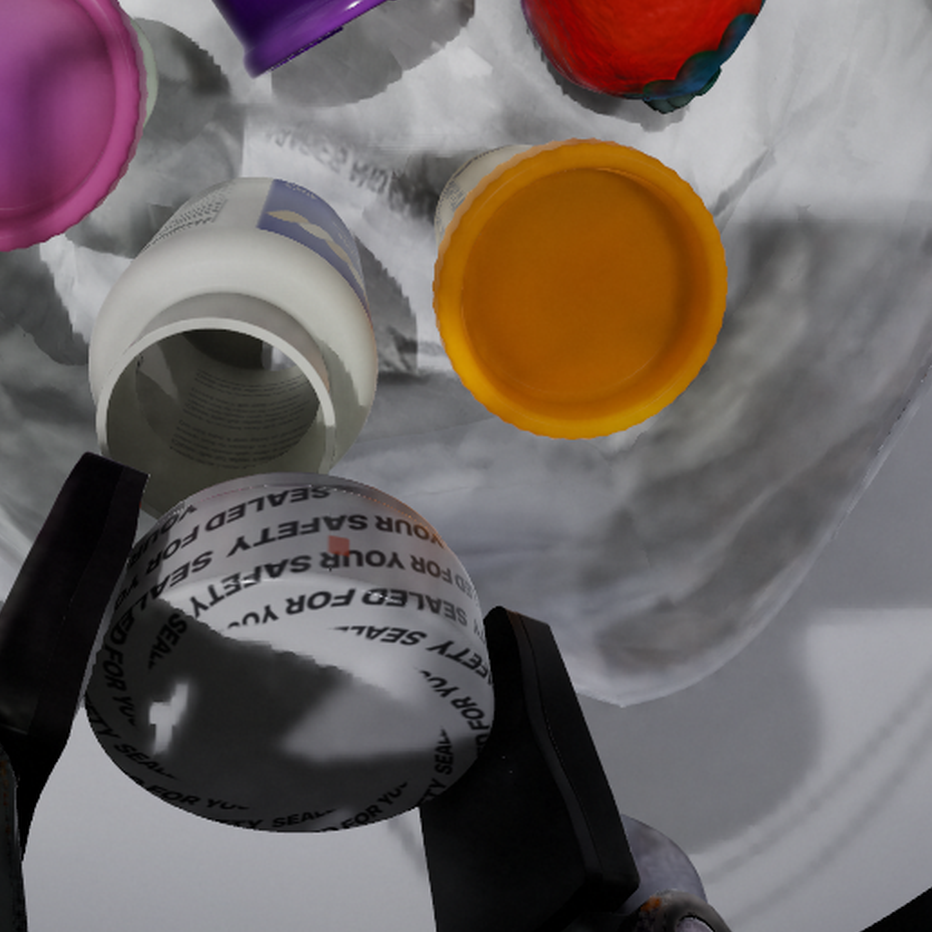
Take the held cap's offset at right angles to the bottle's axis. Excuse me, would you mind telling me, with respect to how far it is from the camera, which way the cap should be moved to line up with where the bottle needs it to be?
Nearer the camera
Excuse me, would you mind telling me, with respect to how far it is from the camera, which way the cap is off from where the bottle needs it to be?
Too far from the camera
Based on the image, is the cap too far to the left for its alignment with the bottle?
No
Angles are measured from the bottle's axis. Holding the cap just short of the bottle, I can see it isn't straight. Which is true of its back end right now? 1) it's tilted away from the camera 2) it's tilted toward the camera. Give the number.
1
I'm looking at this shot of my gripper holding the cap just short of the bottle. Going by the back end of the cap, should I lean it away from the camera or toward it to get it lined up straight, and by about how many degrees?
Toward the camera, 5°
